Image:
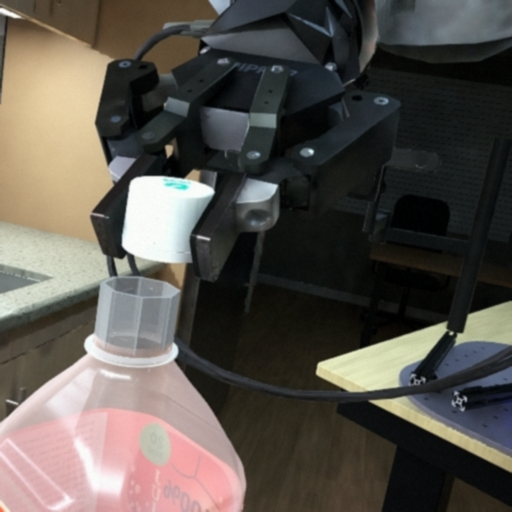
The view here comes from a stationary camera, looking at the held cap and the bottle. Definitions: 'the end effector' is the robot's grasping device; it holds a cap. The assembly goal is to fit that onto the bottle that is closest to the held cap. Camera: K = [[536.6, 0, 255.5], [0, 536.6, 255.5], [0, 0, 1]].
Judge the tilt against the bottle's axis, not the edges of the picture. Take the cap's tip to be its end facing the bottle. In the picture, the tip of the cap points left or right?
right
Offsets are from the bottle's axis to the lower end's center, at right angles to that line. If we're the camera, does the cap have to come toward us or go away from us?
toward us
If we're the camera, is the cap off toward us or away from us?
away from us
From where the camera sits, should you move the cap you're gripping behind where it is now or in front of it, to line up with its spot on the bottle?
In front
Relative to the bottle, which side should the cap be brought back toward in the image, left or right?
Left
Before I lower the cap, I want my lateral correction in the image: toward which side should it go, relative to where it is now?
The left.
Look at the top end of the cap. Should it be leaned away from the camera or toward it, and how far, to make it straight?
Away from the camera, 7 degrees
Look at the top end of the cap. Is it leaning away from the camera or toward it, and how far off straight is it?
Toward the camera, 7 degrees
